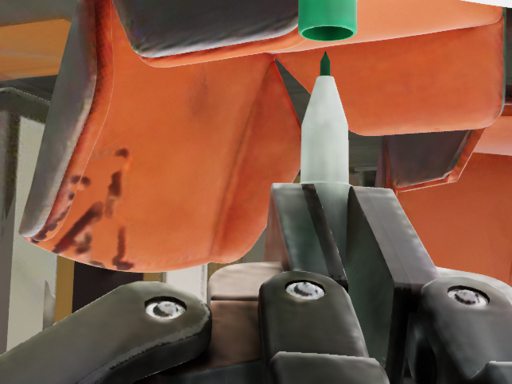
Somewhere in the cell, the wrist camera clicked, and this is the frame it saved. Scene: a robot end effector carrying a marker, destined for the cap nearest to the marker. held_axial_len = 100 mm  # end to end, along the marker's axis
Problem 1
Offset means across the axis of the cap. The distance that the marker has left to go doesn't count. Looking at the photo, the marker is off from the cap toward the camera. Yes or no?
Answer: Yes
